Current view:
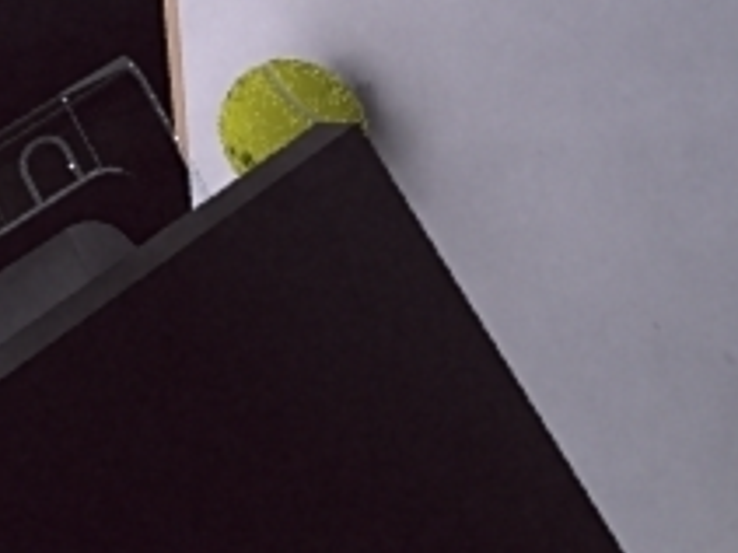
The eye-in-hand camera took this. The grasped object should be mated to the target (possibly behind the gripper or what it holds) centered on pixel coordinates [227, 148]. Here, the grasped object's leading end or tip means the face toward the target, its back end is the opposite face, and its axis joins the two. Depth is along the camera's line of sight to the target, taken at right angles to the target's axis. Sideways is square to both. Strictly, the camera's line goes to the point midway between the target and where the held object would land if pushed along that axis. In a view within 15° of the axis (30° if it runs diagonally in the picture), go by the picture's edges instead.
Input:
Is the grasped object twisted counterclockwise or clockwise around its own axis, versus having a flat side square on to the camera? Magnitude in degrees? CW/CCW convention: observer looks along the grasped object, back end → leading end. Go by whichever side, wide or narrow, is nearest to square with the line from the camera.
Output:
11 deg clockwise
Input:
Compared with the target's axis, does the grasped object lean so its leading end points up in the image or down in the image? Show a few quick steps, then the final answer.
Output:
Leading end at (131, 178)
10 mm back along its center line: (112, 190)
If it were straight, that would be at (109, 185)
The difference has a component of 6.2 px down in the image
At about 2.42 px/mm, that's 6.2 / 2.42 = 2.6 mm
Its back end leans asin(2.6 / 10) = 15° that way, so its leading end points up in the image
Final answer: Up
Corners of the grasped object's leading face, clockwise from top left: (60, 91), (130, 50), (365, 464), (131, 222)
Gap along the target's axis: 47.4 mm
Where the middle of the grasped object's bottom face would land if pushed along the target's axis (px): (229, 147)
